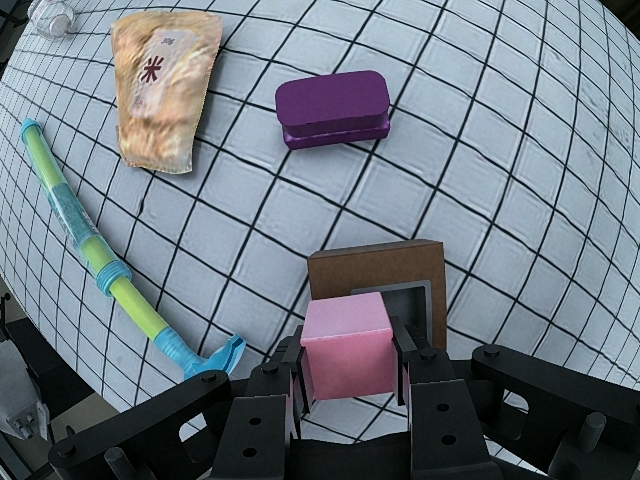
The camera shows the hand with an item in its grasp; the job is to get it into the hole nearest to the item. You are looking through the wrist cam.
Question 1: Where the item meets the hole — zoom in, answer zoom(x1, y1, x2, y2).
zoom(250, 180, 500, 430)
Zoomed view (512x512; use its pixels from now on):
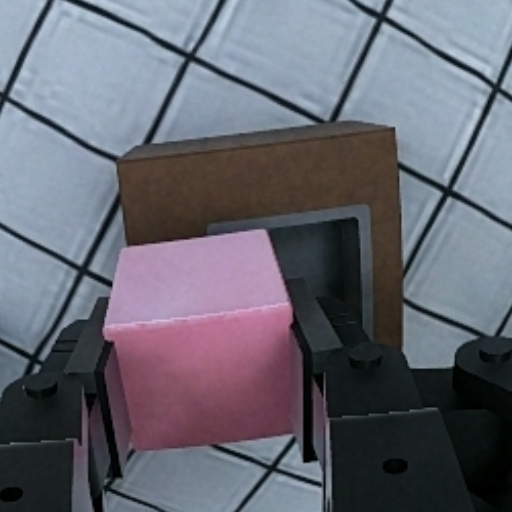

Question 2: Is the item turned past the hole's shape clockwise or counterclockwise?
counterclockwise

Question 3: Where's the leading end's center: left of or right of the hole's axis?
Left

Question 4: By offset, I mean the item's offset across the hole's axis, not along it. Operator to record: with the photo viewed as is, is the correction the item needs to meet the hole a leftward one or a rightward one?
Rightward

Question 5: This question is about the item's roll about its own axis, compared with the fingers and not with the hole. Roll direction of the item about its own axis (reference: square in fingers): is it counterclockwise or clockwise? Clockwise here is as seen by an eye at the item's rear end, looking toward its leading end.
Counterclockwise

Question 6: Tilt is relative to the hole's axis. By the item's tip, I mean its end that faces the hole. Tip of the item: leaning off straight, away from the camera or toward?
Toward

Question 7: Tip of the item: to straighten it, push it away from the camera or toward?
Away

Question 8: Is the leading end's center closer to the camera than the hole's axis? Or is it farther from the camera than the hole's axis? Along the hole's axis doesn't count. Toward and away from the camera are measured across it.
Closer

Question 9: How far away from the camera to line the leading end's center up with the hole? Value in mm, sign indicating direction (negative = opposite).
6.2
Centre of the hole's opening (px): [294, 290]
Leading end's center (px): [202, 297]
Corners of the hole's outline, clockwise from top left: [219, 234], [358, 216], [362, 340], [231, 358]
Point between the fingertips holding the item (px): [205, 341]
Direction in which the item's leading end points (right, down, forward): [0.06, -0.24, 0.97]
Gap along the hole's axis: 6.1 mm
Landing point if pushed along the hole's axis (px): [202, 289]
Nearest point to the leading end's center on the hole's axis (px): [298, 299]
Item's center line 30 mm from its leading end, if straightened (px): [201, 354]
